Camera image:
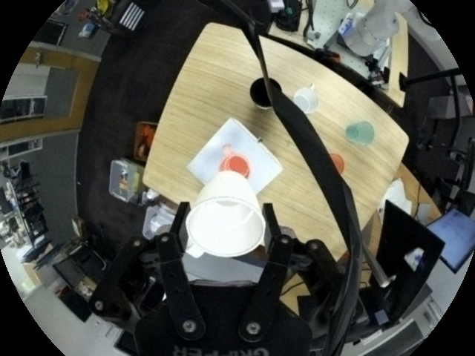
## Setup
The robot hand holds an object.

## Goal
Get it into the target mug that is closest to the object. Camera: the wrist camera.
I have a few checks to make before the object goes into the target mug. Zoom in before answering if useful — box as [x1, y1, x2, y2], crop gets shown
[170, 140, 310, 280]
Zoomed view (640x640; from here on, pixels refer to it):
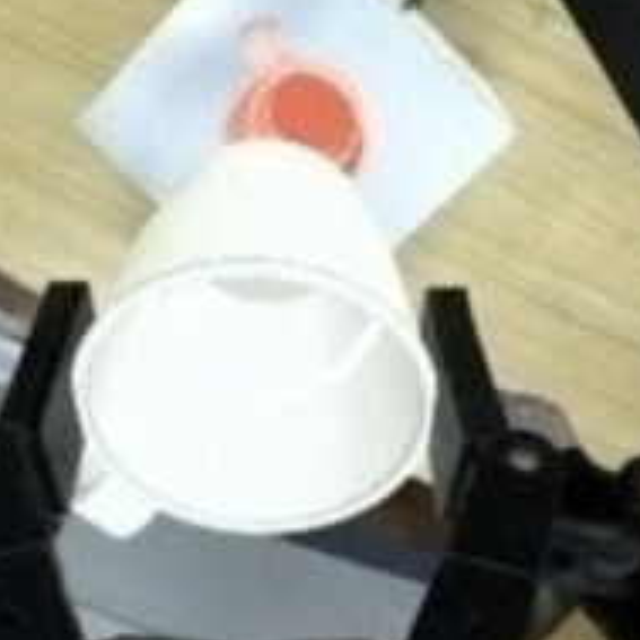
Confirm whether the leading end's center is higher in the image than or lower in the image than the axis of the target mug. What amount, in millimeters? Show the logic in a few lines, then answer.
Leading end at [266, 226], target mug at [293, 139]
Gap along the axis ≈ 141.3 mm
Pushed straight in, it lands at [325, 113]
Its miss has a component of 27.2 px up in the image
Scale that way ≈ 2.36 px/mm
Offset = 27.2 / 2.36 = 11.5 mm
So: Higher, 11.5 mm
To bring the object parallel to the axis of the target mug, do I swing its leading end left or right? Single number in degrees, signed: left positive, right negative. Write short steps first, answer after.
Leading end at [266, 226]
50 mm back along its center line: [257, 360]
If it were straight, that would be at [218, 318]
The difference has a component of 35.2 px right
At about 5.42 px/mm, that's 35.2 / 5.42 = 6.5 mm
Its tail end leans asin(6.5 / 50) = 7° that way, so its leading end points left
So: -7
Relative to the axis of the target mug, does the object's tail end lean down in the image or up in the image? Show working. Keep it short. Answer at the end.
Leading end at [266, 226]
50 mm back along its center line: [257, 360]
If it were straight, that would be at [218, 318]
The difference has a component of 42.5 px down in the image
At about 4.87 px/mm, that's 42.5 / 4.87 = 8.7 mm
Its tail end leans asin(8.7 / 50) = 10° that way, so its leading end points up in the image
So: Down
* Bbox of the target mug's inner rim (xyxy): [226, 71, 361, 204]
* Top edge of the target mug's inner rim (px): [293, 71]
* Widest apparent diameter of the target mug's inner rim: 137 px
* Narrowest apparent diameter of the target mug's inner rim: 130 px
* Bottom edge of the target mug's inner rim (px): [293, 205]
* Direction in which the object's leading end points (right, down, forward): [-0.01, -0.43, 0.90]
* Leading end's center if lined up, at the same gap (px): [213, 268]
